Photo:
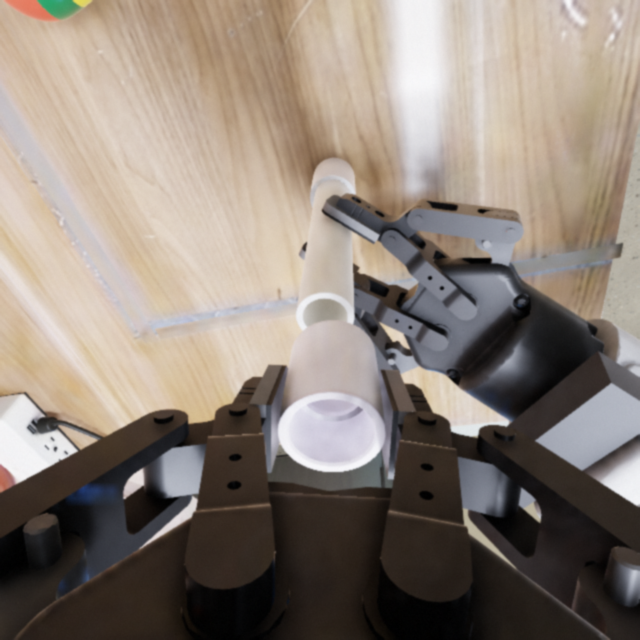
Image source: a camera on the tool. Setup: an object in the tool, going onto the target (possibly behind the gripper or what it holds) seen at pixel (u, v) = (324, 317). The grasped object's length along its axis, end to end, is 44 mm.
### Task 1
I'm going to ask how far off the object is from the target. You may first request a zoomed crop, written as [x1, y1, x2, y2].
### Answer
[220, 220, 480, 480]
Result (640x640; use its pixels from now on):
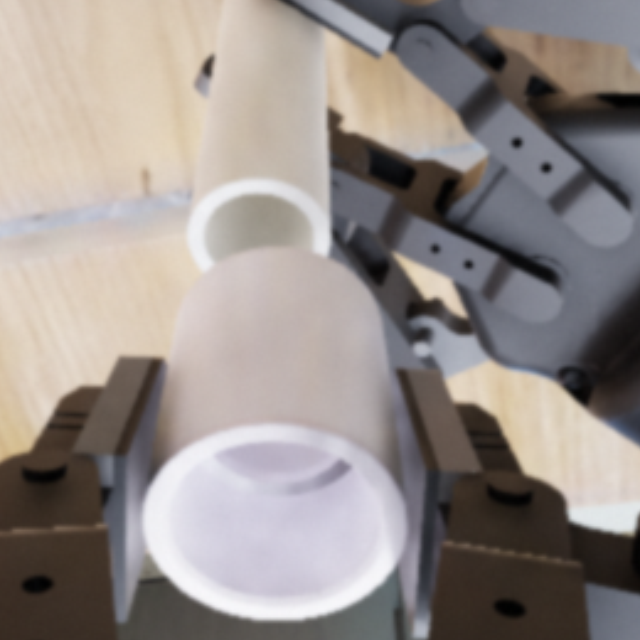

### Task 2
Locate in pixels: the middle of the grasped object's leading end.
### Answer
(278, 335)

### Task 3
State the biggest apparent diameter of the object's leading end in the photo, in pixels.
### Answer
207 px

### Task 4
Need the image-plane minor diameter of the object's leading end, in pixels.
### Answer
171 px

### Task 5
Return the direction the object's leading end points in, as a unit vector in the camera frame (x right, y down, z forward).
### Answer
[0.04, -0.49, 0.87]

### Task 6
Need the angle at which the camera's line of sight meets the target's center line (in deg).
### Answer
37.0 degrees

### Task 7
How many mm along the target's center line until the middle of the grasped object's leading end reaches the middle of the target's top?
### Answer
28.0 mm

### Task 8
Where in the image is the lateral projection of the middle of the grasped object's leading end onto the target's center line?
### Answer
(251, 342)

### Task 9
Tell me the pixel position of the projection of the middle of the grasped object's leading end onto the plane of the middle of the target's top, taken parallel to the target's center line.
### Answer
(282, 233)

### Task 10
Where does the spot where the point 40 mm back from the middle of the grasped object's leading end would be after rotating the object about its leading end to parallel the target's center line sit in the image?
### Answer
(271, 537)

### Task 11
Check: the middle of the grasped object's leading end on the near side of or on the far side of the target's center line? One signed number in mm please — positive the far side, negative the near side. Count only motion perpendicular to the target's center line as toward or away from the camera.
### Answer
-1.8

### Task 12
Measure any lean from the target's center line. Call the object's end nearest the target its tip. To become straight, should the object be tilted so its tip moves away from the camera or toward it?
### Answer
It should be tilted so its tip moves toward the camera.

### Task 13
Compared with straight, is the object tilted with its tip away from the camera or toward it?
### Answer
It's tilted with its tip away from the camera.

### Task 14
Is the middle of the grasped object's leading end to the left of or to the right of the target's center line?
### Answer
right

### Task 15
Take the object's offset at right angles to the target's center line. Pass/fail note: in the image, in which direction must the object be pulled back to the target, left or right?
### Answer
Left
